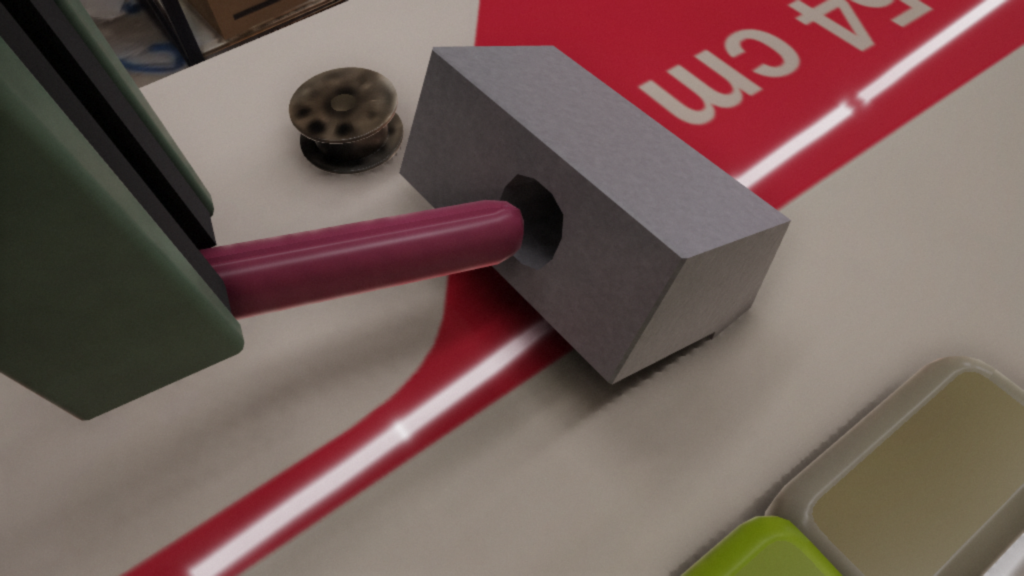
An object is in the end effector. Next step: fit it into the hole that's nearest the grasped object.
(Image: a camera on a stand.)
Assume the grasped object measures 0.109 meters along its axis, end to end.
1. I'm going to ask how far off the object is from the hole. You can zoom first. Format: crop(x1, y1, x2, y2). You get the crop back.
crop(330, 60, 620, 350)
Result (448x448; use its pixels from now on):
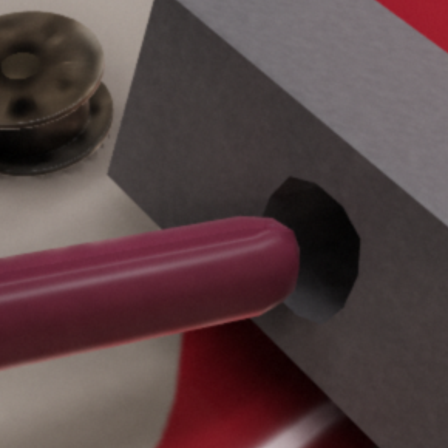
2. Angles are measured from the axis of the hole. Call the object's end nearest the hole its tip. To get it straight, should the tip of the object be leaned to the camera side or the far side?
Lean it 19° to the far side.
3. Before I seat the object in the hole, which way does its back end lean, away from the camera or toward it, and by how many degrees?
Away from the camera, by 19 degrees.
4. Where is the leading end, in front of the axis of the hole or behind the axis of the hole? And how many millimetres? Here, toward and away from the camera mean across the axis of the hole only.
in front, 0.3 mm
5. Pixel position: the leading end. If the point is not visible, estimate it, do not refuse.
x=296, y=256
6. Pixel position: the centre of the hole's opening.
x=306, y=251
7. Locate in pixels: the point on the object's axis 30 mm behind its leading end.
x=32, y=308
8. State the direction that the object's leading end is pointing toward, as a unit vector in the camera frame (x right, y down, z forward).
[0.90, -0.21, 0.39]
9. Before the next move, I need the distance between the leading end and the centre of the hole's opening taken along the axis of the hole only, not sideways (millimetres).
2.0 mm
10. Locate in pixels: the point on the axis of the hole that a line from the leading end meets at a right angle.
x=293, y=254
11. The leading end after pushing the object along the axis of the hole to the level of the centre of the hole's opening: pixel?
x=308, y=253
